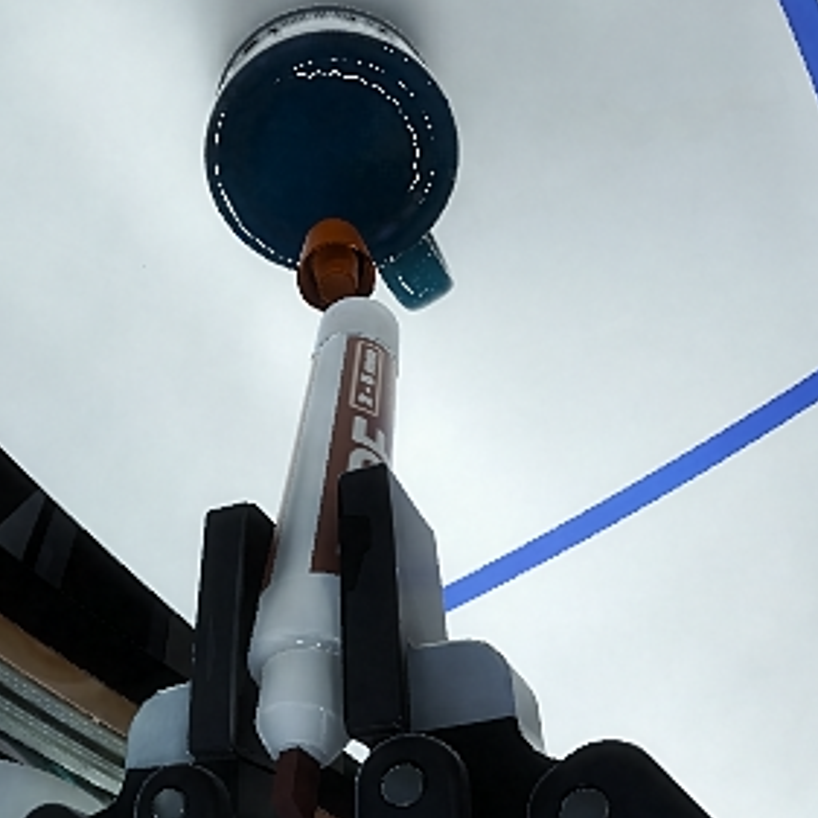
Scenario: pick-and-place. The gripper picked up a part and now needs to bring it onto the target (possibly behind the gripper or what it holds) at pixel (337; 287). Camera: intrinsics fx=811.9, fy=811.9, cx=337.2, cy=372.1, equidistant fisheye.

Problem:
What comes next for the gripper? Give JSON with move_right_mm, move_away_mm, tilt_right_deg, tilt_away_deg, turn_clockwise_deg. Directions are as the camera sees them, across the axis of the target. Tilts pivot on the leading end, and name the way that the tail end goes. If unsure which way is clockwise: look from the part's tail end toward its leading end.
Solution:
{"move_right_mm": -3.6, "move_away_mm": -6.7, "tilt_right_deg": 8, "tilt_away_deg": -2, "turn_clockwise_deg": 0}
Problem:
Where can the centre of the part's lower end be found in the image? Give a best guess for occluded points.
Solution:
x=359, y=332
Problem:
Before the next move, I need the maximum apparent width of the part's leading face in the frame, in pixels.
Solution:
82 px
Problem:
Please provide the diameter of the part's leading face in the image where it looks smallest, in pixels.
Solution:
71 px
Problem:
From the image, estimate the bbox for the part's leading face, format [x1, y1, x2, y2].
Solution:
[318, 295, 400, 368]
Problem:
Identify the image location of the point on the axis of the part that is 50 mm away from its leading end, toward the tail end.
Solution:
x=339, y=476
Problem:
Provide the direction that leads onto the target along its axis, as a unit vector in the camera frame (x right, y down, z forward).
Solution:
[-0.04, -0.48, 0.88]
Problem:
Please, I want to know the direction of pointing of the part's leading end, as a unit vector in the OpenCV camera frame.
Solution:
[0.09, -0.52, 0.85]
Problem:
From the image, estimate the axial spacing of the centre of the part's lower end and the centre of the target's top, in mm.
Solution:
10.7 mm
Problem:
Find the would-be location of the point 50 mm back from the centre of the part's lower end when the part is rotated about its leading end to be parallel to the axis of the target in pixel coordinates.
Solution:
x=378, y=465
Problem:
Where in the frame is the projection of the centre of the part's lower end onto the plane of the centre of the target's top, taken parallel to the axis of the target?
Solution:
x=356, y=312
